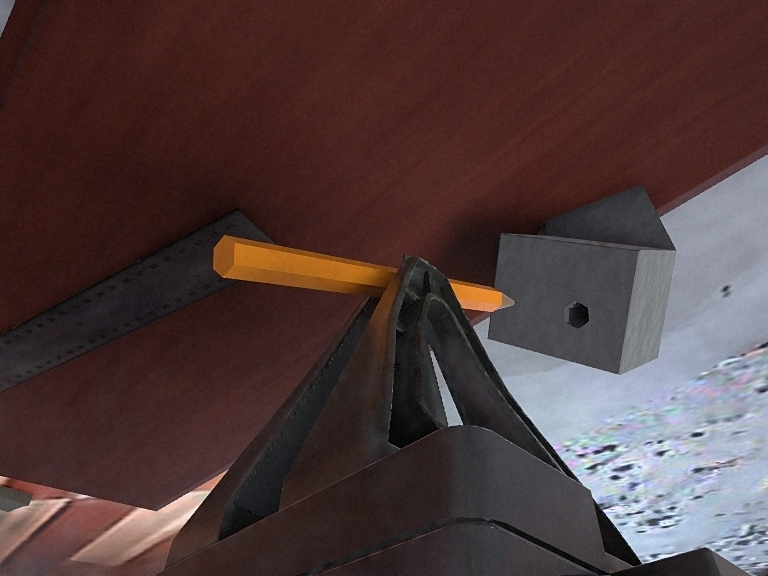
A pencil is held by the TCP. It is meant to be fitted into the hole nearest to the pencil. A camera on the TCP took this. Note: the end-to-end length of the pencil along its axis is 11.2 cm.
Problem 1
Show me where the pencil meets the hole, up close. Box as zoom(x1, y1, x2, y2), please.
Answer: zoom(460, 220, 620, 380)
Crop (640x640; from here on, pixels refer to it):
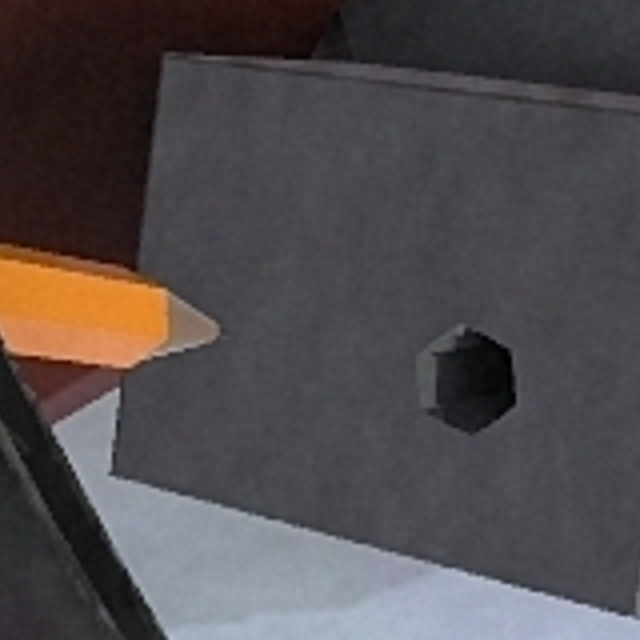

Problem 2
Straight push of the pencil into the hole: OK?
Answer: Not yet. Tilt the pencil's rear end 8.0° toward the bottom of the picture and 2.8° further from the camera, pivoting on its leading end. Move the pencil 0.7 cm toward the bottom of the picture and 0.6 cm nearer to the camera. Then slide it straight in.
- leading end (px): [232, 334]
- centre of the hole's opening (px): [465, 380]
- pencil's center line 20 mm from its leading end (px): [107, 314]
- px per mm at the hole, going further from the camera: 10.6
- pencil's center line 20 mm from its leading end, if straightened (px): [102, 352]
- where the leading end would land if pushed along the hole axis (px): [385, 313]
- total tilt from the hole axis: 8.5°
